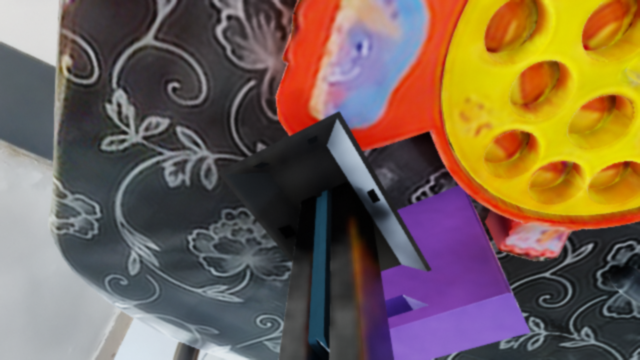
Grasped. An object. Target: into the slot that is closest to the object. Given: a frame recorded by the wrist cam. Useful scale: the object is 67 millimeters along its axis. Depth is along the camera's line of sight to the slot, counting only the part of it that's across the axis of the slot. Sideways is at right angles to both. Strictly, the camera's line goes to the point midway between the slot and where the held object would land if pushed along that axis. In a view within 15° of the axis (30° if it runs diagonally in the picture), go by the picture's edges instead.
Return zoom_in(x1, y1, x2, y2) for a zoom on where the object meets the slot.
zoom_in(160, 0, 520, 360)
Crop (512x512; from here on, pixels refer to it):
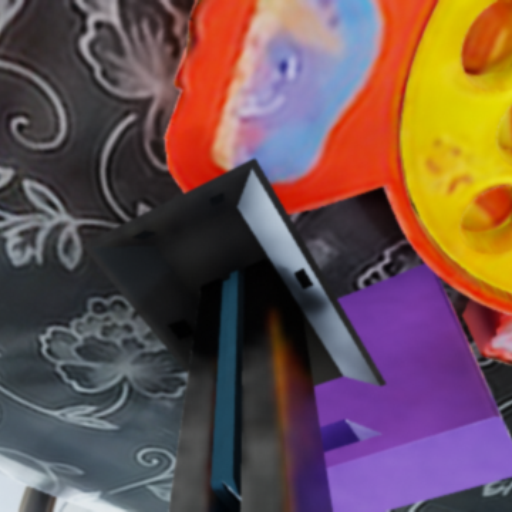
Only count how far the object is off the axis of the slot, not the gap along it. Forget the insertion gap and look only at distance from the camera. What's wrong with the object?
Too close to the camera.
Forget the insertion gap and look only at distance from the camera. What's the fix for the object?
Move it away from the camera.
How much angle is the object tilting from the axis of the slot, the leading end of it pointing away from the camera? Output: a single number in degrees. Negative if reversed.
-0.8
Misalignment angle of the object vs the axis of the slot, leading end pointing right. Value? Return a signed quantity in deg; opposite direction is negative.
-1.3
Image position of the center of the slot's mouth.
(312, 442)
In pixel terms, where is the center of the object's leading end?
(307, 397)
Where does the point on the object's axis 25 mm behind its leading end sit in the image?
(262, 332)
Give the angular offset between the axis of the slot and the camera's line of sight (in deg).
42.1
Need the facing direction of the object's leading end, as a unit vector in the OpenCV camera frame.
[0.50, 0.73, 0.46]
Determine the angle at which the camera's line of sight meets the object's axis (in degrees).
46.4
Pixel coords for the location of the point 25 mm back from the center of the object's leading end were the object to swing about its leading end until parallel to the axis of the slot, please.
(261, 334)
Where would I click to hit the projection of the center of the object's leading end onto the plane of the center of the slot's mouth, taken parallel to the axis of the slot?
(348, 452)
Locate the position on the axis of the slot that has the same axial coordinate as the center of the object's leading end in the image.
(271, 390)
